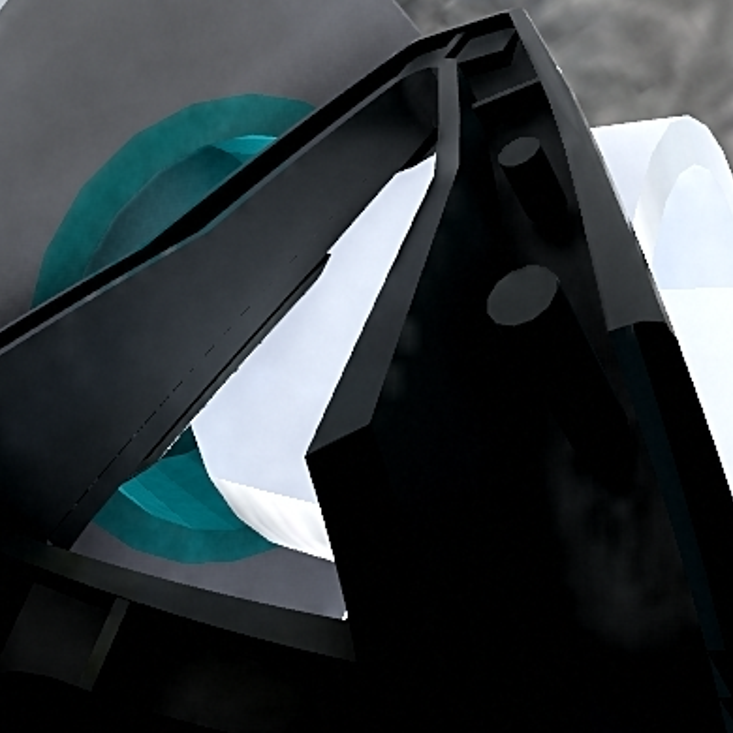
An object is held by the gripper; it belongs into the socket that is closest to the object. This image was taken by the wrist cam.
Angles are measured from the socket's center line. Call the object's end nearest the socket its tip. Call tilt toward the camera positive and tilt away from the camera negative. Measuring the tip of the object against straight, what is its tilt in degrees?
+2°

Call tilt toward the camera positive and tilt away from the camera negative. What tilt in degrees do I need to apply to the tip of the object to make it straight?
-2°

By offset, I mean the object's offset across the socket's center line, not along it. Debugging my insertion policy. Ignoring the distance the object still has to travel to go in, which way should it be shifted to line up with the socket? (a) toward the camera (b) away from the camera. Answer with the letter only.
a

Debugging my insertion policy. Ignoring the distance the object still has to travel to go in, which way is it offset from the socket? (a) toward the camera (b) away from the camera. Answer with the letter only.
b

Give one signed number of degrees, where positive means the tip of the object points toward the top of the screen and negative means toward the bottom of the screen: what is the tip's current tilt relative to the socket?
-12

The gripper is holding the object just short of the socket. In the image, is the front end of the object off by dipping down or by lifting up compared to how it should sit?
down

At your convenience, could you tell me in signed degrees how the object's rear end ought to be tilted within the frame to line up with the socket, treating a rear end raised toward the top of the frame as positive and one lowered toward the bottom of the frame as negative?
-12°
